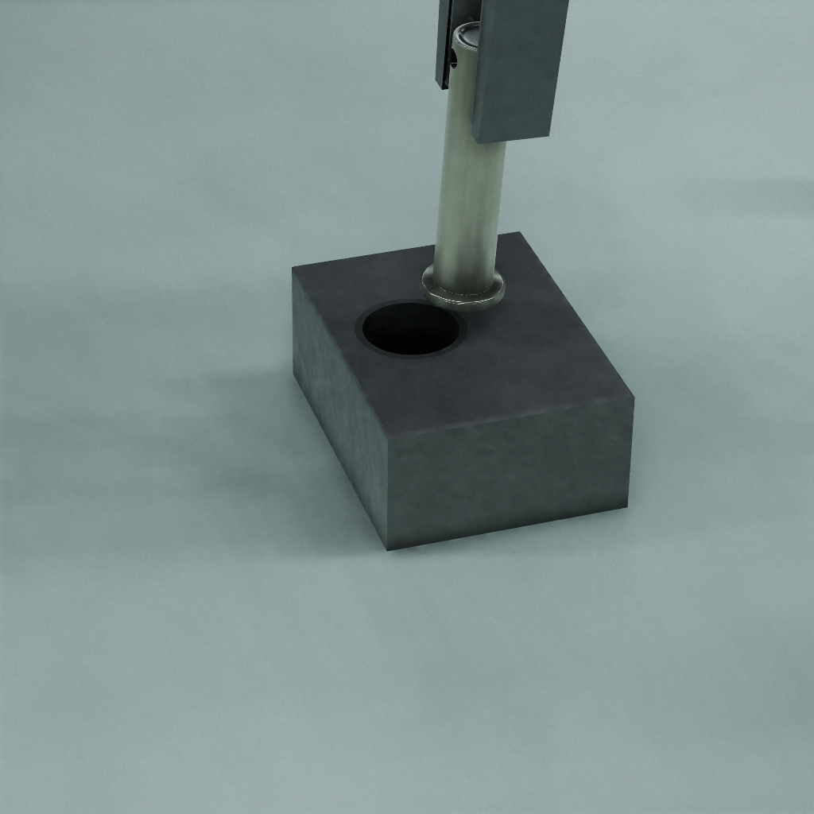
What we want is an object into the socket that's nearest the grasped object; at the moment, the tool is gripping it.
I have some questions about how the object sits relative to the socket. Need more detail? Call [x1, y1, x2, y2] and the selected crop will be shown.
[270, 120, 650, 500]
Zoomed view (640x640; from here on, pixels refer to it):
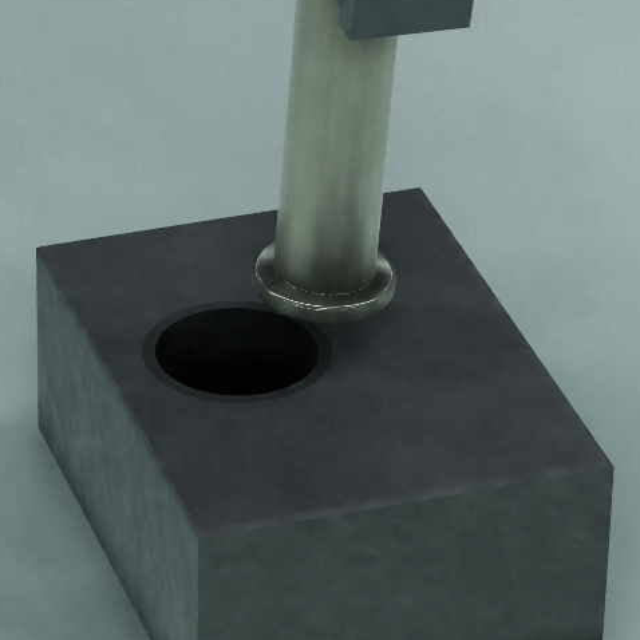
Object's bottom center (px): (322, 286)
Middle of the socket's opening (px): (237, 351)
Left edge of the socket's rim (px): (155, 349)
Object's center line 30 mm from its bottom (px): (340, 89)
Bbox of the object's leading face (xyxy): [251, 247, 394, 325]
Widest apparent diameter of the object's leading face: 144 px
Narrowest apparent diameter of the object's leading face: 77 px
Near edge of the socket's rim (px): (235, 395)
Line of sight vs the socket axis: 58 deg
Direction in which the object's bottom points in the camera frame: [-0.06, 0.82, 0.57]
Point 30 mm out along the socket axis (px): (240, 153)
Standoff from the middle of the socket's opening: 8.3 mm
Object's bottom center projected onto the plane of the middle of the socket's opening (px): (321, 339)
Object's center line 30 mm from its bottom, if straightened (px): (328, 86)

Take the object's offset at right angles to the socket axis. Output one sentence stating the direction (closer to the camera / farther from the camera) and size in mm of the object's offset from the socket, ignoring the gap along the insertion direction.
The object is 3.4 mm farther from the camera.

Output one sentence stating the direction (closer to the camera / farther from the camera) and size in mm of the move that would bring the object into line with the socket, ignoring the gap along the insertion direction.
Move it 3.4 mm closer to the camera.

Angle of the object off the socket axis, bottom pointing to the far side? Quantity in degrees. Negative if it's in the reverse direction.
+1
